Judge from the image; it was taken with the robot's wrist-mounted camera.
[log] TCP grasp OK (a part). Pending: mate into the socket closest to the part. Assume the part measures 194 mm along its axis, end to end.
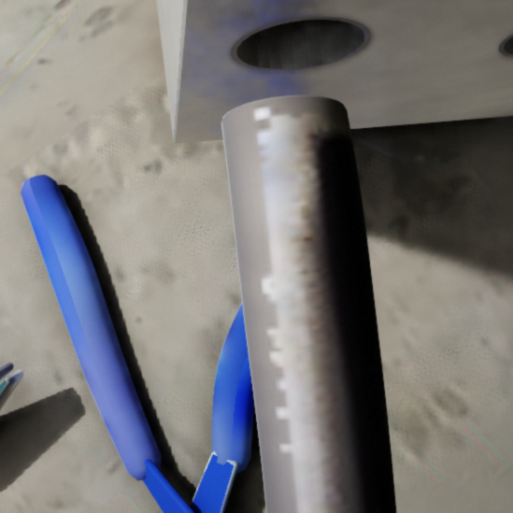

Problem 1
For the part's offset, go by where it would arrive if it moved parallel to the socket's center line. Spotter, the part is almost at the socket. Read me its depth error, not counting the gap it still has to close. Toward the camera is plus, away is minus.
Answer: +1.7 mm
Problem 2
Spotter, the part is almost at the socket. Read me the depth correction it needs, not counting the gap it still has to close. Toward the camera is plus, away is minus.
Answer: -1.7 mm
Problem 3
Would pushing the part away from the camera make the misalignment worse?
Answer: No
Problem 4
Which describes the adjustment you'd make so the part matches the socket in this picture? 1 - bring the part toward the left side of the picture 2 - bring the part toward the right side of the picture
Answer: 2
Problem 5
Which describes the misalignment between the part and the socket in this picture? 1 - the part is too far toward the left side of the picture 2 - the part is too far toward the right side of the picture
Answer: 1
